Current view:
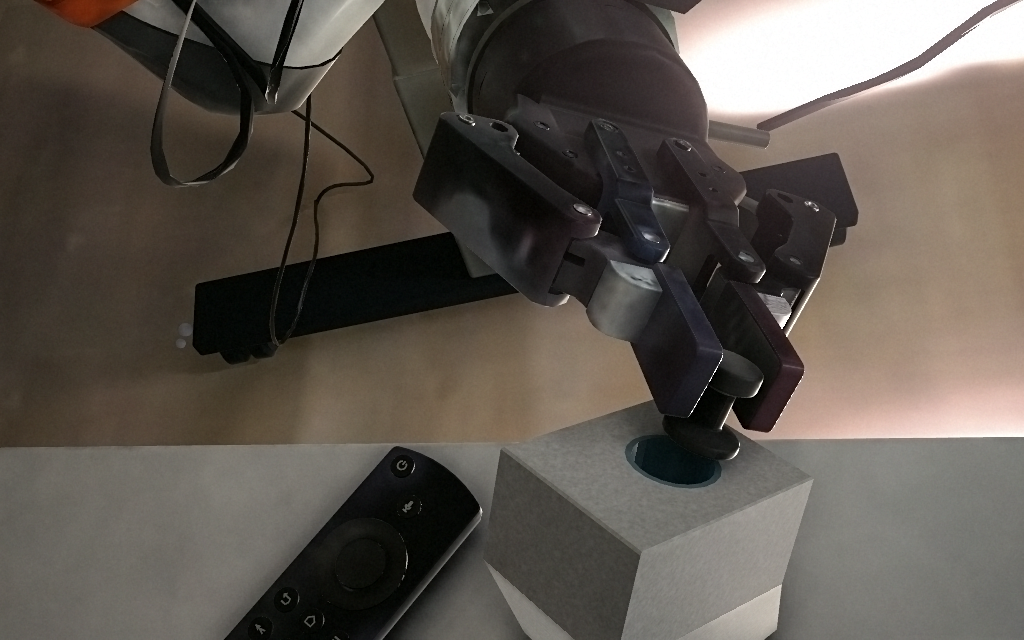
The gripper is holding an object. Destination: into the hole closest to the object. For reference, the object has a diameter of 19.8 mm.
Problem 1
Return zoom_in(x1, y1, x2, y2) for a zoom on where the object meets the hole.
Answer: zoom_in(530, 290, 760, 520)
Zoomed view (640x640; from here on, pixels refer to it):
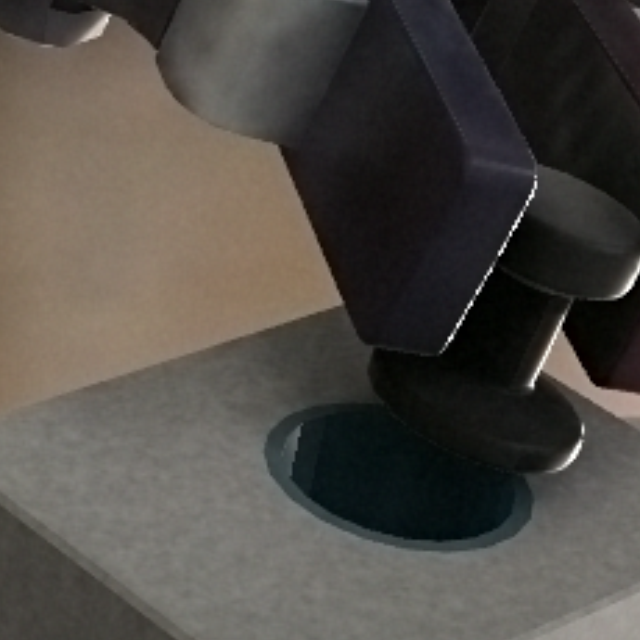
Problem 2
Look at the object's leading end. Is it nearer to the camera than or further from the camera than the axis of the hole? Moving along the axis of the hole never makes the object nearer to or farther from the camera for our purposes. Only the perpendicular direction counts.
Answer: Further
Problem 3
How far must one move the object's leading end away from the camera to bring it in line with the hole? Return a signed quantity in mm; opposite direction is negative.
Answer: -6
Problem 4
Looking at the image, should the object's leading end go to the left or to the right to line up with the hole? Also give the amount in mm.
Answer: Left, 5 mm
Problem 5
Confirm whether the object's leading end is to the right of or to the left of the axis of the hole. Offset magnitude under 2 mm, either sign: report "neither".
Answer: Right
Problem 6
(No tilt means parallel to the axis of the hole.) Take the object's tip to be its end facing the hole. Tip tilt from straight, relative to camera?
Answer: 6° toward the camera.
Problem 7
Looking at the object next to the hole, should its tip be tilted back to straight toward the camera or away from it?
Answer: Its tip should be tilted back away from the camera.
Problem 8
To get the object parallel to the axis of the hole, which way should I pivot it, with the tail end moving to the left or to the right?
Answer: Left
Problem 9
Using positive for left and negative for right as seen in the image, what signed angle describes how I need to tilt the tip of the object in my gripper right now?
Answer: -10°
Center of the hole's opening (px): [398, 474]
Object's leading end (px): [467, 415]
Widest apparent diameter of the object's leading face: 226 px
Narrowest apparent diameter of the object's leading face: 85 px
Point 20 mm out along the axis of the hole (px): [445, 276]
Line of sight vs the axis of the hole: 60 degrees
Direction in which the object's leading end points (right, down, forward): [-0.33, 0.87, 0.36]
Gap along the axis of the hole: 4 mm
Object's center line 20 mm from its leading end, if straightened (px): [516, 217]
